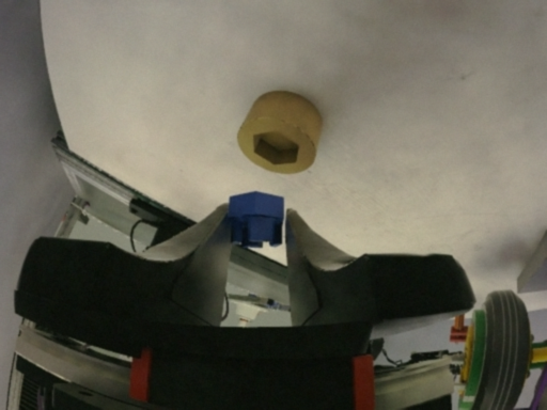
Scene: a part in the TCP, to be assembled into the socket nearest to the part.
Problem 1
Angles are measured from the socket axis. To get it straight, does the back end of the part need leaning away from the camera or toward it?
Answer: Toward the camera
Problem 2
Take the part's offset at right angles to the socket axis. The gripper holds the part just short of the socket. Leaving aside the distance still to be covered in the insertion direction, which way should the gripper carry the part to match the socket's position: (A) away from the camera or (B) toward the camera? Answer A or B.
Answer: A
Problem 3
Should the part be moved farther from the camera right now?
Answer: Yes
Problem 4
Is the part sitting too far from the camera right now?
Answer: No
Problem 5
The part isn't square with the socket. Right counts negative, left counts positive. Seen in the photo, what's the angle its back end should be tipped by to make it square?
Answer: 17.0°
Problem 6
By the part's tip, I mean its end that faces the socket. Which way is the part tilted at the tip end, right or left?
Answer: Left
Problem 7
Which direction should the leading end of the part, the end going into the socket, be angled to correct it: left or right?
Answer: right
